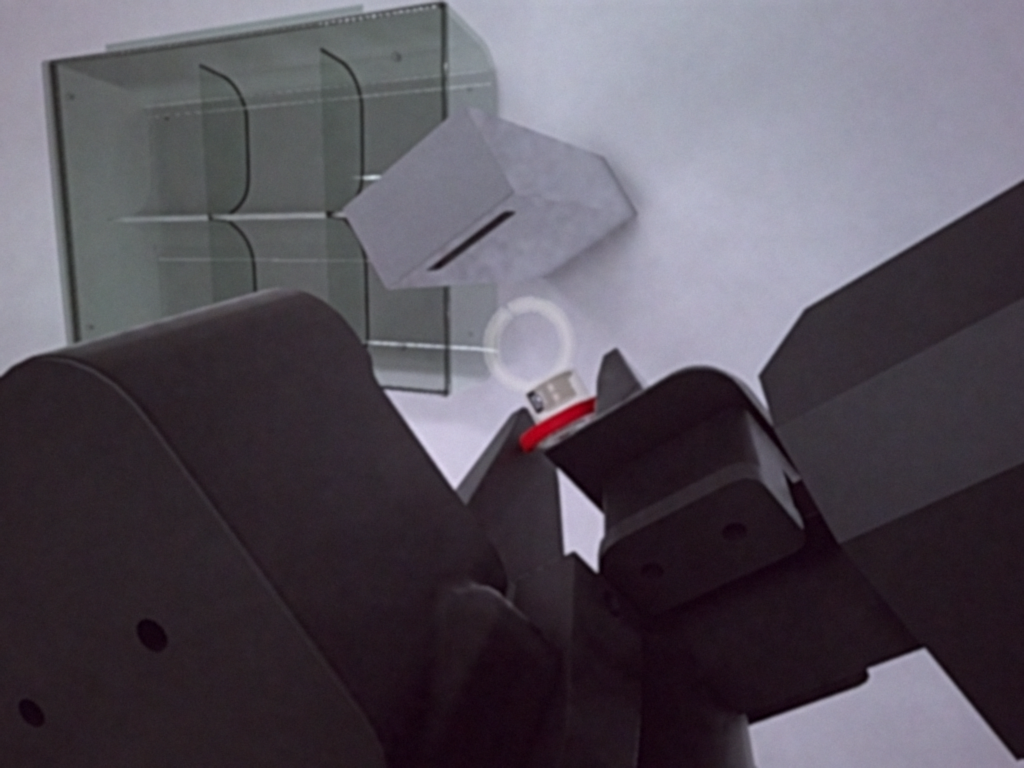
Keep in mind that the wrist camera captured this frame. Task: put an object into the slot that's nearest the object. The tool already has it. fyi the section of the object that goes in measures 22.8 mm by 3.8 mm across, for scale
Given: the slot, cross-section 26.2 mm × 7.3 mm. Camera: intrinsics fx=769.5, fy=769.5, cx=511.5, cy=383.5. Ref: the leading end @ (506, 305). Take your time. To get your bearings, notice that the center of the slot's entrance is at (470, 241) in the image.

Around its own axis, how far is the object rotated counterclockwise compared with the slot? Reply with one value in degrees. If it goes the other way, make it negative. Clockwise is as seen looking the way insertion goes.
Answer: -6

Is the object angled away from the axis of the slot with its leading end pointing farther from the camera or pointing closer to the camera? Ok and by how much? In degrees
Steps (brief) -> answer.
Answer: If it were straight, the object would be seen about 80° from end-on
It's seen about 73° from end-on
Its rear end leans 80 - 73 = 7° closer to the camera, so its leading end points farther from the camera
=> Farther, 7°

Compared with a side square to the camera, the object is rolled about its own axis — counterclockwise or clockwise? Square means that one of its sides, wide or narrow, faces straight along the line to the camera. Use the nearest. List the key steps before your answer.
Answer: Across its leading end, its midline runs from (488, 318) to (525, 292)
Square to the camera, that would run from (486, 316) to (527, 293)
So it's rolled about 18° counterclockwise
=> Counterclockwise

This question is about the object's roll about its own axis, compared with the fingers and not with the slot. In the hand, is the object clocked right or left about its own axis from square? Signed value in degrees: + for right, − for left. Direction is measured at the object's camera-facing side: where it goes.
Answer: 5

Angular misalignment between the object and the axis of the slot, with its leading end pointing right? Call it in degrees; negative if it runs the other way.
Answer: 1

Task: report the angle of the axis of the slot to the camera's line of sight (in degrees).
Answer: 74°

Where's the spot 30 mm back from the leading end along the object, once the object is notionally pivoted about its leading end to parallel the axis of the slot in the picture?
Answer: (568, 413)

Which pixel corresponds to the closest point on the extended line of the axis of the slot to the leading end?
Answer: (506, 305)

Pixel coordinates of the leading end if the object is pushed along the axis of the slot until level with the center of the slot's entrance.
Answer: (470, 241)
